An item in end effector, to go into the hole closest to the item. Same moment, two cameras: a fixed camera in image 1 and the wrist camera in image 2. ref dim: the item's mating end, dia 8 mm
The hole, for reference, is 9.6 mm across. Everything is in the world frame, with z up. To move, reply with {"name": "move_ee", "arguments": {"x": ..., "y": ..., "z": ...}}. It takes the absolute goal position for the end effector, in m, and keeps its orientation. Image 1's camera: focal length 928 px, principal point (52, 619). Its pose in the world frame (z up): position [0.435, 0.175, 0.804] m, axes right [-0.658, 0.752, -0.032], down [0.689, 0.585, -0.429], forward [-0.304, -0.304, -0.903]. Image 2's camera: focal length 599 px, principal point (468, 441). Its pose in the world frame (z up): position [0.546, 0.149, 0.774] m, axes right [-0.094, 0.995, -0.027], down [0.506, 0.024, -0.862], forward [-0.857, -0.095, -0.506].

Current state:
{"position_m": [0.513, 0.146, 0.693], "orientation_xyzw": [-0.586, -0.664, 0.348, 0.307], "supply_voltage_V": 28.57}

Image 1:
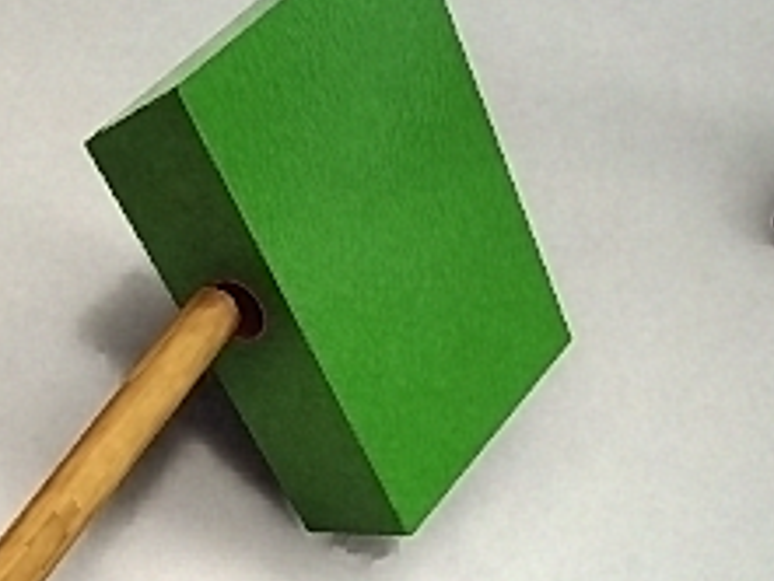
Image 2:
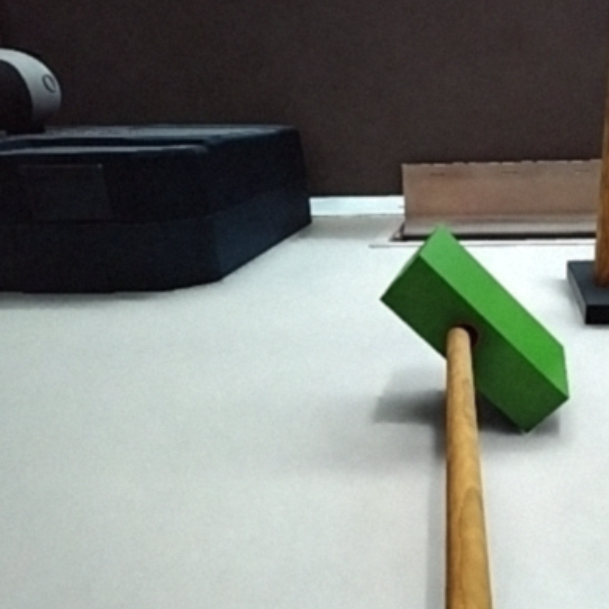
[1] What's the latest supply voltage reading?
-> 28.57 V

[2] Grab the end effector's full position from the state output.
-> [0.513, 0.146, 0.693]

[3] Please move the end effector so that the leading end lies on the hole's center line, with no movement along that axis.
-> {"name": "move_ee", "arguments": {"x": 0.513, "y": 0.148, "z": 0.693}}
